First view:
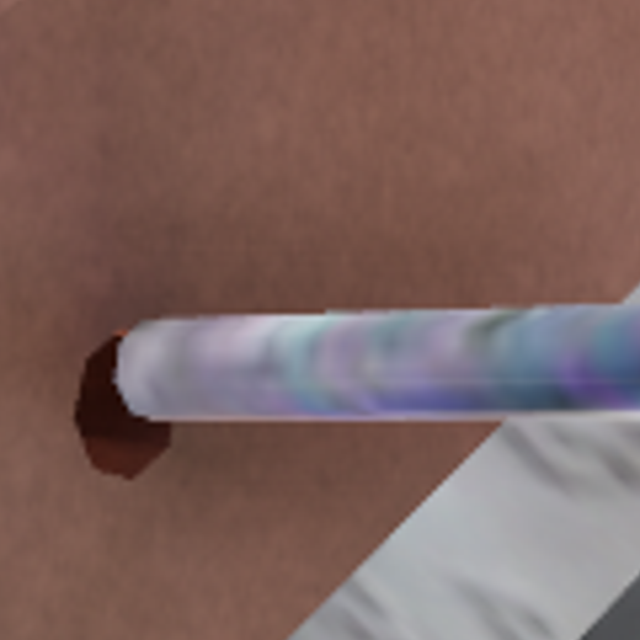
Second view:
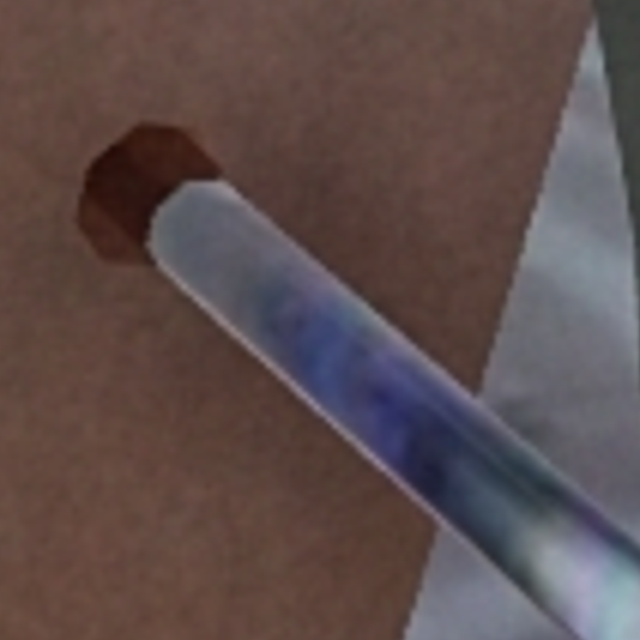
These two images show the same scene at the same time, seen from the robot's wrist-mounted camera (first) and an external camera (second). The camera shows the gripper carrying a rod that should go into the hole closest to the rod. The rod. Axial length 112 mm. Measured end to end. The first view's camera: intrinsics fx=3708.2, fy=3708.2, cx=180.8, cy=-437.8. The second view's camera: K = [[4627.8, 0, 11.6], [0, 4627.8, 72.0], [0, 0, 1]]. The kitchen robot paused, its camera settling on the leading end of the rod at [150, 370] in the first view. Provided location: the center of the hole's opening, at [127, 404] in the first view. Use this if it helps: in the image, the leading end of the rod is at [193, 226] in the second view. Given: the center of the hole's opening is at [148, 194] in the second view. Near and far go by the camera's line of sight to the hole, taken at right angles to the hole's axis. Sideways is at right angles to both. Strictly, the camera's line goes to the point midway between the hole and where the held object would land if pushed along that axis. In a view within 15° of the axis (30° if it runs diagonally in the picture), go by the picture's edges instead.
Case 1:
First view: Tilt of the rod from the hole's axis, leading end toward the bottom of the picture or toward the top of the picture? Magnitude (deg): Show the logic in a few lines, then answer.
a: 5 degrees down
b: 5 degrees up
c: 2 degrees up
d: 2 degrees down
Leading end at [150, 370]
20 mm back along its center line: [467, 364]
If it were straight, that would be at [474, 408]
The difference has a component of 43.2 px toward the top of the picture
At about 23.11 px/mm, that's 43.2 / 23.11 = 1.9 mm
Its back end leans asin(1.9 / 20) = 5° that way, so its leading end points toward the bottom of the picture
=> a

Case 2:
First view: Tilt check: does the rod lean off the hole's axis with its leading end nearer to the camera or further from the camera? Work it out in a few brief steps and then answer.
Leading end at [150, 370]
20 mm back along its center line: [467, 364]
If it were straight, that would be at [474, 408]
The difference has a component of 9.5 px nearer to the camera
At about 14.29 px/mm, that's 9.5 / 14.29 = 0.7 mm
Its back end leans asin(0.7 / 20) = 2° that way, so its leading end points further from the camera
=> further
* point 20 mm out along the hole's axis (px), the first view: [447, 445]
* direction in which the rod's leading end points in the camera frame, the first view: [-0.71, 0.16, 0.69]
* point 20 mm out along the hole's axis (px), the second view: [369, 406]
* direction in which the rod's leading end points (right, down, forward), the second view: [-0.50, -0.44, 0.75]
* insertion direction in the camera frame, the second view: [-0.42, -0.41, 0.81]
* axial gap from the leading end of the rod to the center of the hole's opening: 1.6 mm
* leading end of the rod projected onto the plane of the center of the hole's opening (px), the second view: [176, 209]
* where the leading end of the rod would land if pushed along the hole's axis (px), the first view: [125, 367]
